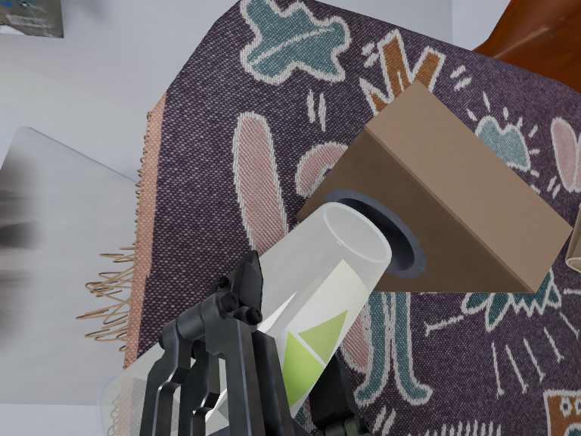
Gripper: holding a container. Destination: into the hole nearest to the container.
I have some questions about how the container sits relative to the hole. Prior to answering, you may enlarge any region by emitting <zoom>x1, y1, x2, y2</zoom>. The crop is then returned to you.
<zoom>250, 130, 490, 370</zoom>
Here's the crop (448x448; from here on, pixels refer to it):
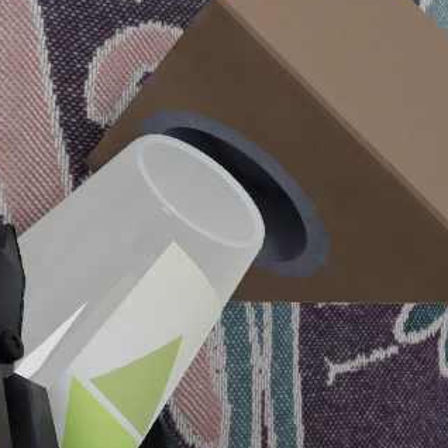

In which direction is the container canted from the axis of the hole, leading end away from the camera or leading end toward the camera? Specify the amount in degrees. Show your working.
If it were straight, the container would be seen about 65° from end-on
It's seen about 65° from end-on
Its tail end leans 65 - 65 = 0°
Answer: 0°

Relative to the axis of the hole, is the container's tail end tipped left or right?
Right

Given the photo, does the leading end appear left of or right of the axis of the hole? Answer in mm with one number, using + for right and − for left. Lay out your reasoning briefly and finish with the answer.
Leading end at x=195, y=187, hole at x=223, y=196
Gap along the axis ≈ 3.3 mm
Pushed straight in, it lands at x=201, y=181
Its miss has a component of 26.5 px left
Scale that way ≈ 2.95 px/mm
Offset = 26.5 / 2.95 = 9.0 mm
Answer: -9.0

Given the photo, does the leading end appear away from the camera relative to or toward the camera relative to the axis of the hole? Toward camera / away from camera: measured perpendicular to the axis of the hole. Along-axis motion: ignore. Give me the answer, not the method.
Away

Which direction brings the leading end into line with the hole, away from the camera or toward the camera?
Toward

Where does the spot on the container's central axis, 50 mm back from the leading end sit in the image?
x=103, y=297

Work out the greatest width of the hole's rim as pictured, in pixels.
185 px

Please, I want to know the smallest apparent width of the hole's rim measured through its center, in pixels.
82 px

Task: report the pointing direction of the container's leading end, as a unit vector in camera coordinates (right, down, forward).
[0.66, -0.69, 0.31]

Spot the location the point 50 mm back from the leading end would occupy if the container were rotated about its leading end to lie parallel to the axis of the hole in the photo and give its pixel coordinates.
x=97, y=291

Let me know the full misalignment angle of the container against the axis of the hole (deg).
3°
